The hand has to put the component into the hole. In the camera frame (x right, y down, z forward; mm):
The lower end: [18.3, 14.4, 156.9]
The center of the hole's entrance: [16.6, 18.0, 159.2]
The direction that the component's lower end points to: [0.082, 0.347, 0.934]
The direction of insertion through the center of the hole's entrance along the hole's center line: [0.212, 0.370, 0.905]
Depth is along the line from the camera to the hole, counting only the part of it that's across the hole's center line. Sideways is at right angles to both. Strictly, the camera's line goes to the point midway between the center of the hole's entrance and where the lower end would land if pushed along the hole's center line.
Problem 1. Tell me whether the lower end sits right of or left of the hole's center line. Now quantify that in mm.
Right, 3.0 mm
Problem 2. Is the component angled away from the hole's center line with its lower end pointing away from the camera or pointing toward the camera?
Away
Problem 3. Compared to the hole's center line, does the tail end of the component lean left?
No
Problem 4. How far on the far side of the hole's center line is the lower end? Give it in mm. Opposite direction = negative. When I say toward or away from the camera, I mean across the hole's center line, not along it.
1.6
